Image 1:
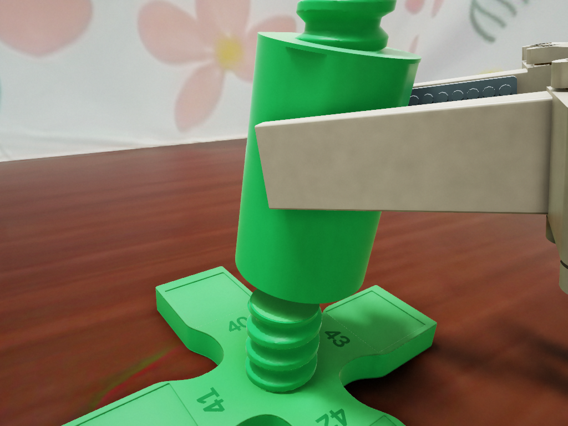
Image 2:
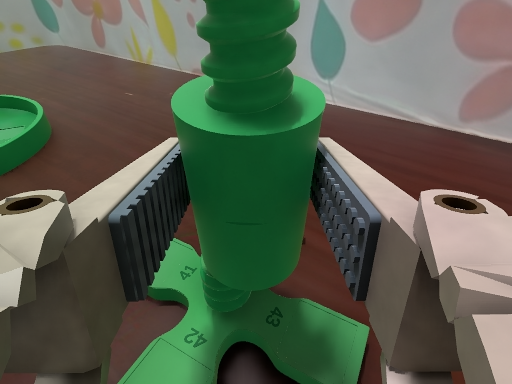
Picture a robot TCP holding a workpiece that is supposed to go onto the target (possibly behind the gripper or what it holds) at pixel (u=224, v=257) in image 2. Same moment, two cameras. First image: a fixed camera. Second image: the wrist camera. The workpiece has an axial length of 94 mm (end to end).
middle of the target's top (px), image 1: (284, 300)
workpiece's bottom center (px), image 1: (300, 262)
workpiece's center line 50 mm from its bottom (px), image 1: (327, 109)
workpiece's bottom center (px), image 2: (251, 245)
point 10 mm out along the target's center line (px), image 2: (222, 241)
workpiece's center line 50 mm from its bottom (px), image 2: (249, 147)
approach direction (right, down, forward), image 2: [-0.01, 0.80, 0.60]
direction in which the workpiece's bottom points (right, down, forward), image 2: [0.00, 0.74, 0.67]
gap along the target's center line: 7.3 mm
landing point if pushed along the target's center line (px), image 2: (251, 257)
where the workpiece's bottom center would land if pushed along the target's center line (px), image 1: (298, 281)
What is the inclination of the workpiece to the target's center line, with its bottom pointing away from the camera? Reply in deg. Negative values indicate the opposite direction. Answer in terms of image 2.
5
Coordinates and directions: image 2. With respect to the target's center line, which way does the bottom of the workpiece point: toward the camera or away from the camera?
away
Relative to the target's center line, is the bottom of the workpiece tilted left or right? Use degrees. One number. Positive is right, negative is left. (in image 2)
1
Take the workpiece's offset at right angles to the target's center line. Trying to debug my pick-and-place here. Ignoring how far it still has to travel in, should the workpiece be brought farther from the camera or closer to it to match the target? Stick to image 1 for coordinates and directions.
Closer
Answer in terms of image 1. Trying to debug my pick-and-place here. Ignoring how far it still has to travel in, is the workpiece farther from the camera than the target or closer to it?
Farther
